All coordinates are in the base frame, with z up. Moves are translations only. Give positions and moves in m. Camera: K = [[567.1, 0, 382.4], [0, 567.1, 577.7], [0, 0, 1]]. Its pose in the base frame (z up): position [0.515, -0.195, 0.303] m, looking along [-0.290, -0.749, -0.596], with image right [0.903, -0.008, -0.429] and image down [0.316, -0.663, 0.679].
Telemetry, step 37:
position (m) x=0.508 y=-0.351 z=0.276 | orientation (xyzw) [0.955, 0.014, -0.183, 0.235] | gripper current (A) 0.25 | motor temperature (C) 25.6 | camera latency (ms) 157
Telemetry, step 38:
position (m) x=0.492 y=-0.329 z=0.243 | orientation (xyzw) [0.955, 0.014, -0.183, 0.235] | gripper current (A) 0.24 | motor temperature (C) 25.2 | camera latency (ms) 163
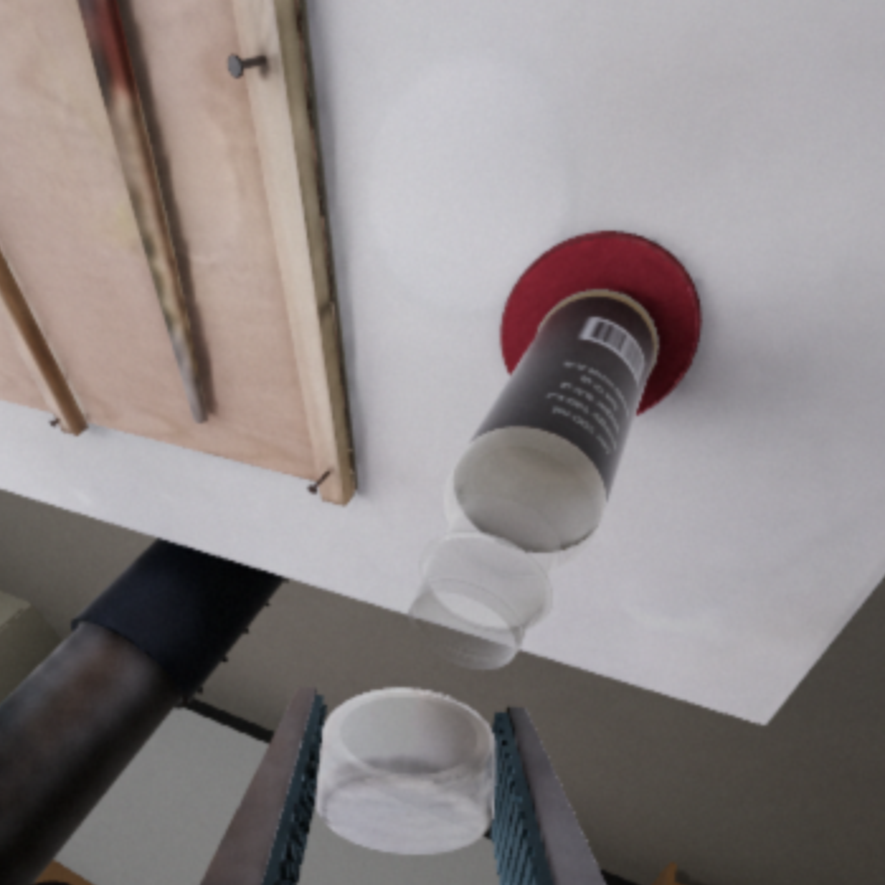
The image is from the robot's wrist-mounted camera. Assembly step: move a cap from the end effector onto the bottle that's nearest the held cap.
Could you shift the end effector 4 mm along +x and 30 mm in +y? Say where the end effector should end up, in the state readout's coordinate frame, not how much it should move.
x=0.496 y=-0.299 z=0.243
